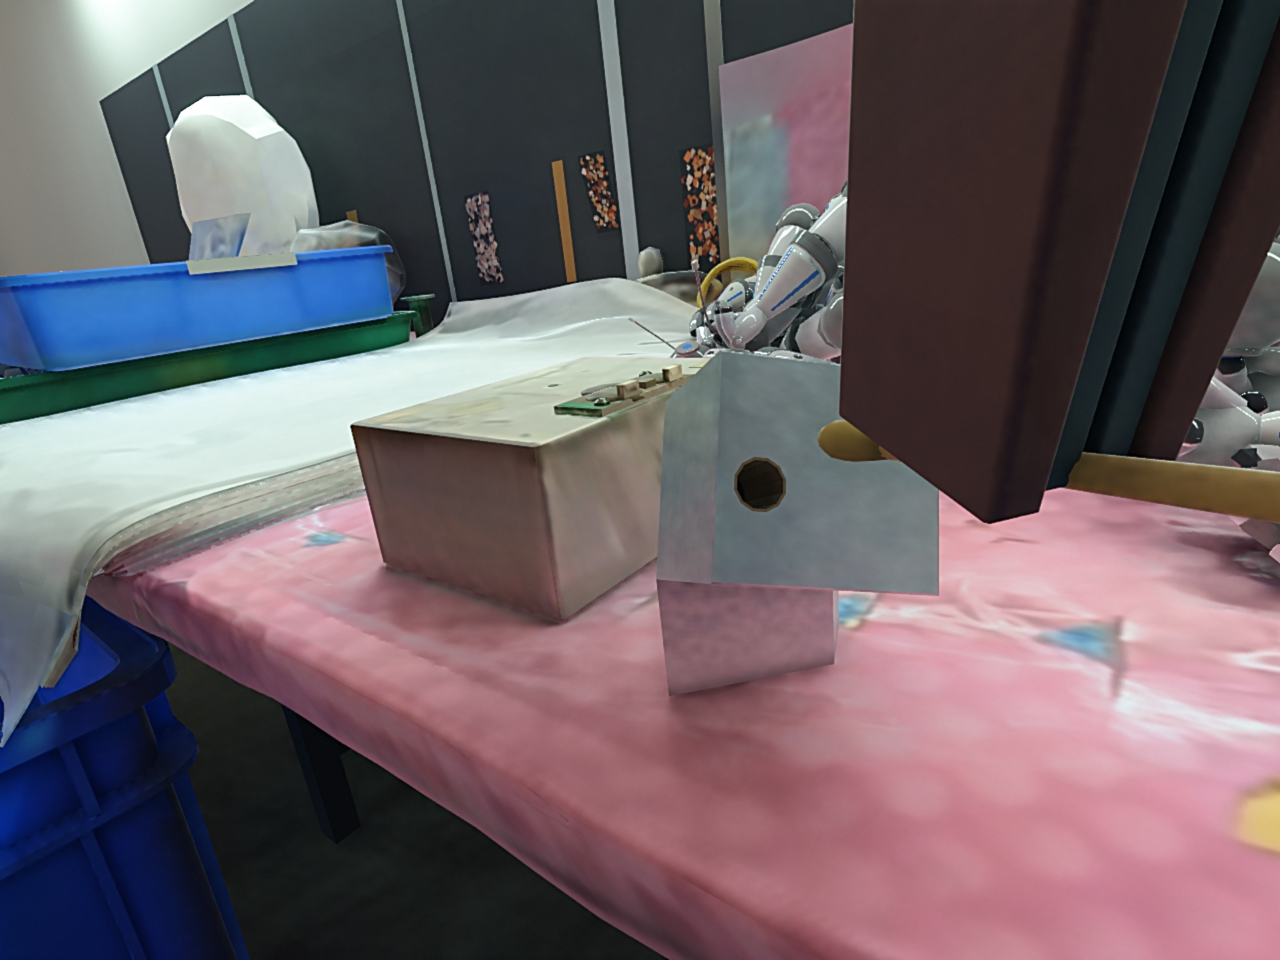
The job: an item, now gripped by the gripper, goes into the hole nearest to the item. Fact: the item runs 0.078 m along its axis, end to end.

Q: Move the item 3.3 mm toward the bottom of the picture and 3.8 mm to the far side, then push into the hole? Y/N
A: No. Swing the item's back end 14.1° toward the top of the picture, pivoting on its leading end. Then make that move, and guide it straight in.
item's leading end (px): (825, 437)
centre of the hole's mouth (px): (760, 484)
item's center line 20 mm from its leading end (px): (931, 451)
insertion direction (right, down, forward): [-0.20, 0.12, 0.97]
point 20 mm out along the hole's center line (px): (812, 468)
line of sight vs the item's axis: 29.5°
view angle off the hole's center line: 22.4°
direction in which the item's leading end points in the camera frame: [-0.25, -0.12, 0.96]
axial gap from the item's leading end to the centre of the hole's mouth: 33.8 mm
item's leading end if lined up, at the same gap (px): (861, 453)
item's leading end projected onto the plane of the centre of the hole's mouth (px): (733, 473)
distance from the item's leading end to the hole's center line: 5.1 mm
